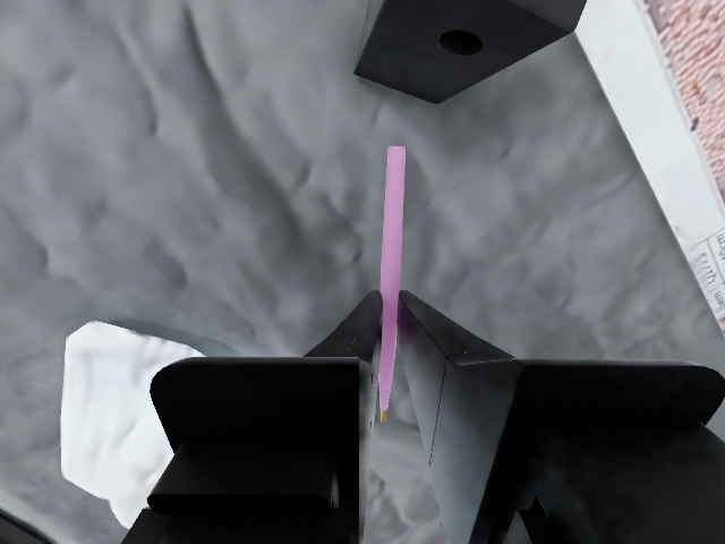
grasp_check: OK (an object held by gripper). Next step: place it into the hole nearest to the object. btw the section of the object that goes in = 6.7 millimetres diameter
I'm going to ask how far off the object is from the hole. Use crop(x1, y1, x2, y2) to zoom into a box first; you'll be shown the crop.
crop(260, 0, 560, 300)
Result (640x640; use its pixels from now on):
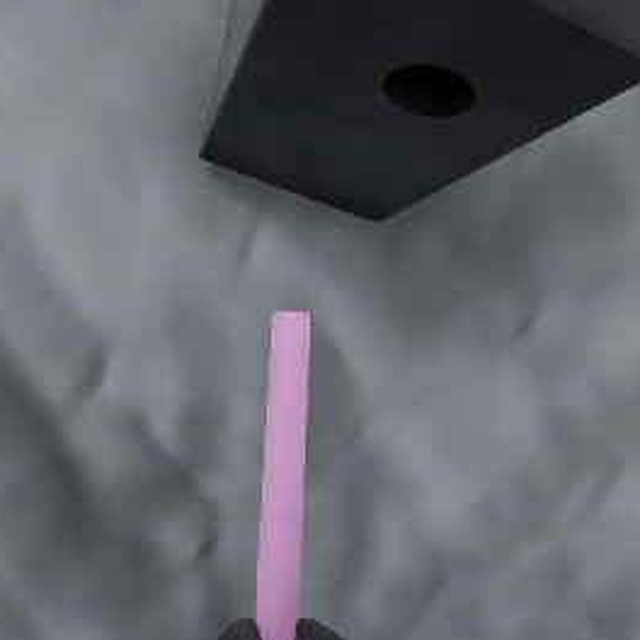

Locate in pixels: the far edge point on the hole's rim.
[419, 115]

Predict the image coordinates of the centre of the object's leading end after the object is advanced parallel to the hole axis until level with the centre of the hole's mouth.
[357, 67]

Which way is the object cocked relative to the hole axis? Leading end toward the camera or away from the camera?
toward

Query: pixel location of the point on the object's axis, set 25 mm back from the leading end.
[283, 483]

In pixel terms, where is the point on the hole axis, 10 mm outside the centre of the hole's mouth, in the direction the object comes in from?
[402, 178]

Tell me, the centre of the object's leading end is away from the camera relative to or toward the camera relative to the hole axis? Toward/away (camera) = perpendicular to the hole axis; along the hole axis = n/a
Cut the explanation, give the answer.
toward

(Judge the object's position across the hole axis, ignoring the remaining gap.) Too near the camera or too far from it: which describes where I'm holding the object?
Too near the camera.

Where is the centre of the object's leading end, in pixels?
[291, 312]

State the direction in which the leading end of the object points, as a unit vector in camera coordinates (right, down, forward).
[0.00, -0.91, -0.41]

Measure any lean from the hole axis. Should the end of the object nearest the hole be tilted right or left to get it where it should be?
right

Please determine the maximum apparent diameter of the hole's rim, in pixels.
93

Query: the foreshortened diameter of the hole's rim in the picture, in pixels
51

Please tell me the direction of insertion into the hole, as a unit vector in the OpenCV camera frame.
[0.25, -0.92, -0.29]

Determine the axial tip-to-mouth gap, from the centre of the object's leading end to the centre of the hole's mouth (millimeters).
30

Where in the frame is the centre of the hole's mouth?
[428, 92]
